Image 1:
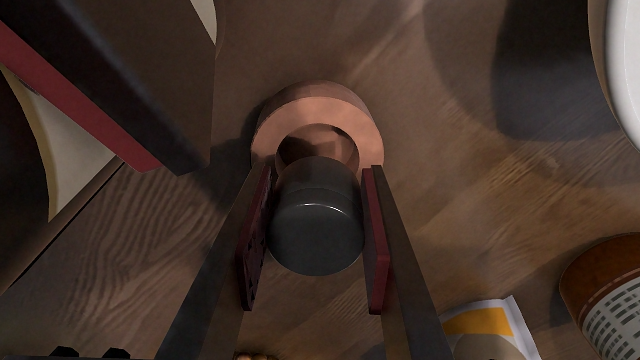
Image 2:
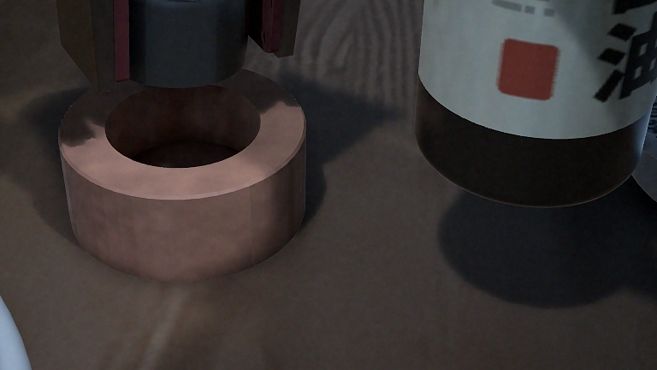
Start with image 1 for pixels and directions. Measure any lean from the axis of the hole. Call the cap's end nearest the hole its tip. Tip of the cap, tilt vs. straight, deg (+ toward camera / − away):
-2°
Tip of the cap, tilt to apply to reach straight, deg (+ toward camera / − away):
2°
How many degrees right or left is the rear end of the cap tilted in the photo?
4° left.
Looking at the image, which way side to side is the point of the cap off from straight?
Right
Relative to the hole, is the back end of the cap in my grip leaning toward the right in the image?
No
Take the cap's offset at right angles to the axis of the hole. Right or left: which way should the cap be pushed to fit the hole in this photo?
It should be pushed to the right.
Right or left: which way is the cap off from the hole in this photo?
It's off to the left.
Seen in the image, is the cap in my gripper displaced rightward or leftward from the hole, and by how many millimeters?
Leftward, 1.0 mm
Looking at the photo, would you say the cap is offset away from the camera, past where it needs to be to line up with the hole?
Yes
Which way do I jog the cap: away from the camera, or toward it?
toward
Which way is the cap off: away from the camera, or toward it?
away
